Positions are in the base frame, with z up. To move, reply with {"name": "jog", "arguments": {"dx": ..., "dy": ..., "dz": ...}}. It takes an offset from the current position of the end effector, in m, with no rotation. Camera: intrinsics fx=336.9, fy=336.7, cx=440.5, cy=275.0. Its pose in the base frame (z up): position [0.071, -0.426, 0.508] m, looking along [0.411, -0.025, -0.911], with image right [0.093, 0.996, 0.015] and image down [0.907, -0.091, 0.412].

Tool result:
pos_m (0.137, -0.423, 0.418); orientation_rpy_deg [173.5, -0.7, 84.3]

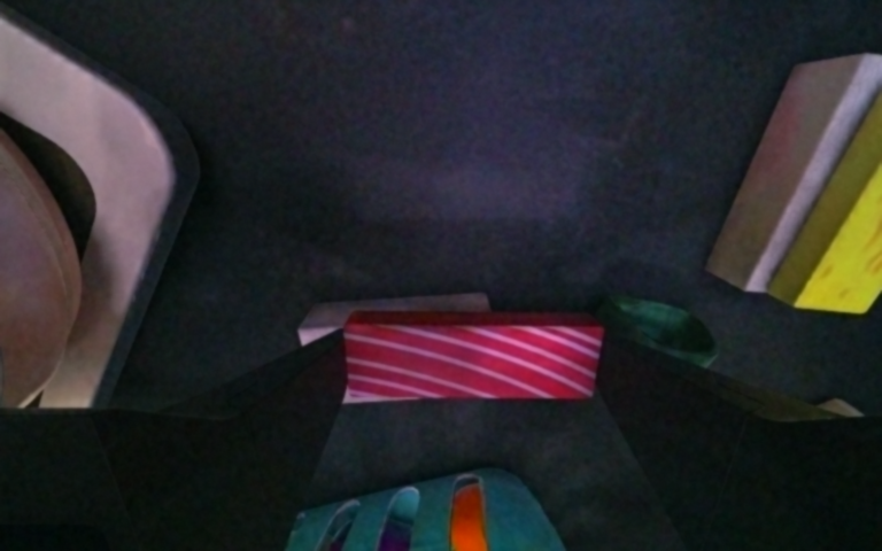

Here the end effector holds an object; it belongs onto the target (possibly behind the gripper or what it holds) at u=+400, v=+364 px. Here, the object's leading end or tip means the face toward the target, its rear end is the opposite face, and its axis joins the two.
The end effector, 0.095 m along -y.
{"name": "jog", "arguments": {"dx": 0.000, "dy": -0.095, "dz": 0.000}}

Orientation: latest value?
[173.5, -0.7, 84.3]
